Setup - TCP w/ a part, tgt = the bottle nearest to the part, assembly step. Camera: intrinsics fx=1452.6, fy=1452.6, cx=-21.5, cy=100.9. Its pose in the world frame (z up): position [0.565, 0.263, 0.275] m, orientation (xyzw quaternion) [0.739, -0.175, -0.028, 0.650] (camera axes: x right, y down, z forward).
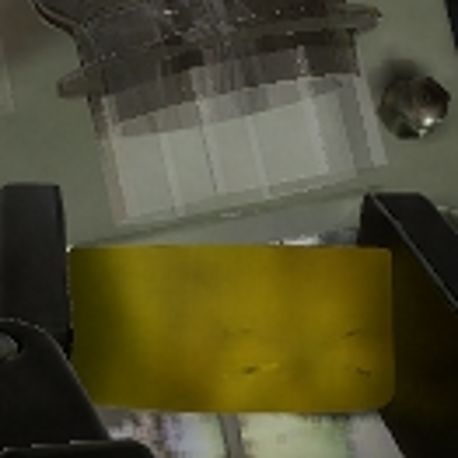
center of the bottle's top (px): x=247, y=197
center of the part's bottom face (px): x=226, y=249
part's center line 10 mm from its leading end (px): x=228, y=343
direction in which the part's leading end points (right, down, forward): [0.01, -0.99, 0.13]
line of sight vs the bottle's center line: 87 degrees
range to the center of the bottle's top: 15.5 cm
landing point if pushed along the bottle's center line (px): x=217, y=206
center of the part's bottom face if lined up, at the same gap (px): x=257, y=242
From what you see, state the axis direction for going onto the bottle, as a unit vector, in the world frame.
[0.00, 0.00, -1.00]
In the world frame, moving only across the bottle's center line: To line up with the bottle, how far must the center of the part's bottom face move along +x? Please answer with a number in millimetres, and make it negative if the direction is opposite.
3.9
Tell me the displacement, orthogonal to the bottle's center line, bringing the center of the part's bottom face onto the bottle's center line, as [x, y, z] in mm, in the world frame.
[3.9, 4.5, 0.0]
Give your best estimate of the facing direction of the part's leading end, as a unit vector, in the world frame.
[0.19, -0.03, -0.98]
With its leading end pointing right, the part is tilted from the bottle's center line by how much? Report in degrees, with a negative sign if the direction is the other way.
11
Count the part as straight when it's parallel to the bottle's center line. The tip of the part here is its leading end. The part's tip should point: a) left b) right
a
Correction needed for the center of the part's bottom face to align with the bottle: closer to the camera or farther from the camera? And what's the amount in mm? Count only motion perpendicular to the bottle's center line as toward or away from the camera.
Can't tell exactly from this view: probably between 22.0 mm closer and 5.0 mm farther. A closer look or another angle would help.
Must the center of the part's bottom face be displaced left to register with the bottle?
no
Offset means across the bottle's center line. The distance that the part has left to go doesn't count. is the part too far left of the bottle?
yes
